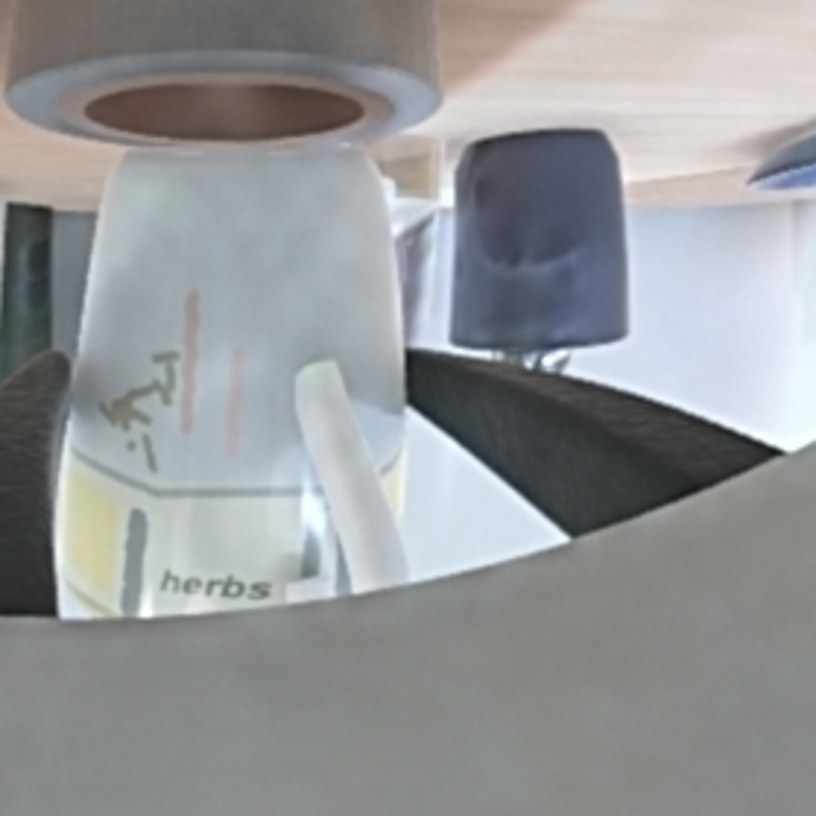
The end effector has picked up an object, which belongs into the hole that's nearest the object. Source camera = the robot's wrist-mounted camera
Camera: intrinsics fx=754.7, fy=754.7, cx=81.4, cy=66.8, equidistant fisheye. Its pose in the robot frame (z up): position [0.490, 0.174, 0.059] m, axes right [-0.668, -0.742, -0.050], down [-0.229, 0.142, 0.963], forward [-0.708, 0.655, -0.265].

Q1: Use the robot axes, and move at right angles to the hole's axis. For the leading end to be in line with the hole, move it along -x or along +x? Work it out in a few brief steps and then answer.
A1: Move right ≈ -4.2 mm, along [-0.51, -0.86, 0.00]
Move to the far side ≈ 7.3 mm, along [-0.86, 0.51, 0.00]
x: -4.2 × -0.51 + 7.3 × -0.86 = -4.1 mm
So: -x
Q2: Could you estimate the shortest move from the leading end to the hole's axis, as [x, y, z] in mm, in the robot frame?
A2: [-4.1, 7.4, 0.0]
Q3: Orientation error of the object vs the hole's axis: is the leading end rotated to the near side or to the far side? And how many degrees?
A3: 12° to the near side
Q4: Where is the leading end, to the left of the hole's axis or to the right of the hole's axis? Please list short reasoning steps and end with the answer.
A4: Leading end at [245, 149], hole at [224, 117]
Gap along the axis ≈ 7.7 mm
Pushed straight in, it lands at [245, 109]
Its miss has a component of 21.3 px right
Scale that way ≈ 5.05 px/mm
Offset = 21.3 / 5.05 = 4.2 mm
So: right
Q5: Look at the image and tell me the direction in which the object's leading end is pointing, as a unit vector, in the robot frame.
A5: [0.18, -0.10, -0.98]
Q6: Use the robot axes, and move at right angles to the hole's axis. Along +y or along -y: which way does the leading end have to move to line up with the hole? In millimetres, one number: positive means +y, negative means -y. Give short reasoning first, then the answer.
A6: Move right ≈ -4.2 mm, along [-0.51, -0.86, 0.00]
Move to the far side ≈ 7.3 mm, along [-0.86, 0.51, 0.00]
y: -4.2 × -0.86 + 7.3 × 0.51 = 7.3 mm
So: 7.3
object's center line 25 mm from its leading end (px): [243, 278]
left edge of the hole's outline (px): [85, 116]
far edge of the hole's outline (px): [225, 141]
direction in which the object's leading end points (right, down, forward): [0.00, -1.00, 0.07]
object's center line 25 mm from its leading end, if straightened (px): [242, 281]
